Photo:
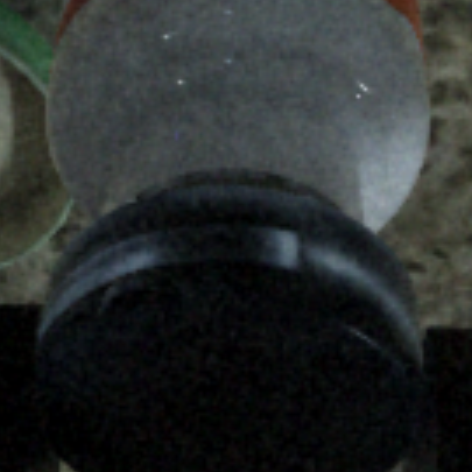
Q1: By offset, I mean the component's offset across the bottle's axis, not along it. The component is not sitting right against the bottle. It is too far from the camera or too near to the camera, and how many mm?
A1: Too near to the camera, by 6.6 mm.
